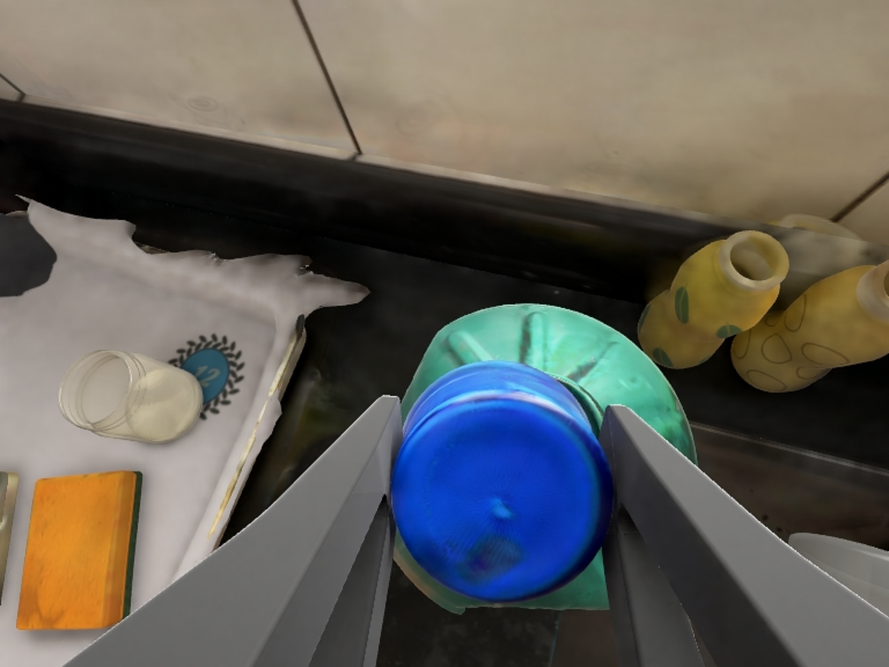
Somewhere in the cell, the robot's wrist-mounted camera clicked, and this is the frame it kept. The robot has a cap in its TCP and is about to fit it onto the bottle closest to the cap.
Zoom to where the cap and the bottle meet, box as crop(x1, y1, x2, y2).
crop(350, 260, 690, 600)
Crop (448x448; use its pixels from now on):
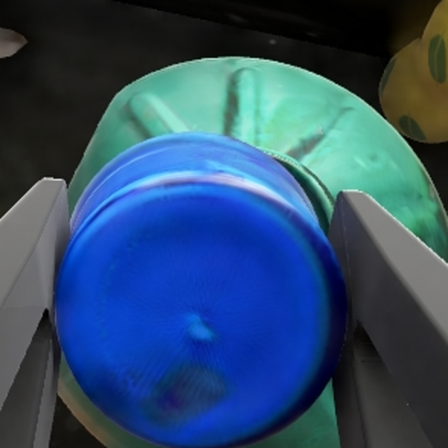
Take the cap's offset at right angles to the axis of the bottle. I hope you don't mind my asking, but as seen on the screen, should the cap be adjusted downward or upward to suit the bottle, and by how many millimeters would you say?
Upward, 3 mm
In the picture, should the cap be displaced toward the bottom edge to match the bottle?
No
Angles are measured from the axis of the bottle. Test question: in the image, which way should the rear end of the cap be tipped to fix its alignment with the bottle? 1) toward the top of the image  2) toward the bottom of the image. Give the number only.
1
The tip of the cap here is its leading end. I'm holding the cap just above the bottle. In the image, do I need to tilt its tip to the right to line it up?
Yes
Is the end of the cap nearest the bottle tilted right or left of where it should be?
left
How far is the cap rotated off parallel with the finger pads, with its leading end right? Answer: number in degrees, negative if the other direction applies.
0
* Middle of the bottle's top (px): (250, 237)
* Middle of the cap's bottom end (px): (192, 254)
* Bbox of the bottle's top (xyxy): [161, 149, 342, 332]
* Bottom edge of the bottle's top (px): (256, 333)
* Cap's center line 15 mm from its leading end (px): (197, 299)
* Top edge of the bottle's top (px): (245, 148)
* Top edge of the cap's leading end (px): (190, 130)
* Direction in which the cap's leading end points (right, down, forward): [0.06, -0.10, 0.99]
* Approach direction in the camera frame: [0.11, 0.29, 0.95]
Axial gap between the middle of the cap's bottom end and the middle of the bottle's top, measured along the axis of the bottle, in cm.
Unclear when looking along the axis: about 0.3 to 1.5 cm. A look from the side would help.
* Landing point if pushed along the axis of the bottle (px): (193, 258)
